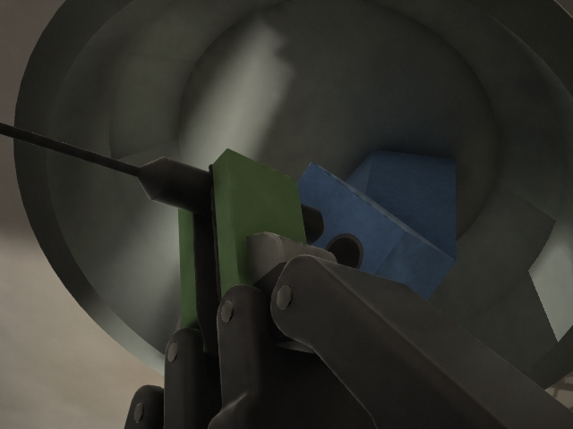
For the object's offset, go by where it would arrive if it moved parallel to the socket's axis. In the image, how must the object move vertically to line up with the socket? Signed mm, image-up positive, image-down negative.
-4.2 mm

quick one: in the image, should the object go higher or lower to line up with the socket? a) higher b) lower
b

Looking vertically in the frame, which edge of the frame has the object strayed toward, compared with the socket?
The top edge

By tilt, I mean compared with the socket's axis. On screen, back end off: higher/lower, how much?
Lower, 6.6°

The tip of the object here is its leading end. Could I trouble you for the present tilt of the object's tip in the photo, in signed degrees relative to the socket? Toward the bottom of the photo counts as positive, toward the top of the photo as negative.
-6.6°

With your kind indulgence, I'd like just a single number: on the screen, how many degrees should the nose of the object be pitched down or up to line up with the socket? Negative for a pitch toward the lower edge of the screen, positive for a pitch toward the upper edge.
-6.6°

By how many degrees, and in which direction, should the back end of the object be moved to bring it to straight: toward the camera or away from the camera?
14.7°, toward the camera

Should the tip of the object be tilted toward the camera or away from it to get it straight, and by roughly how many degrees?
Away from the camera, 14.7°

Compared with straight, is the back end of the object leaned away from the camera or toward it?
Away from the camera
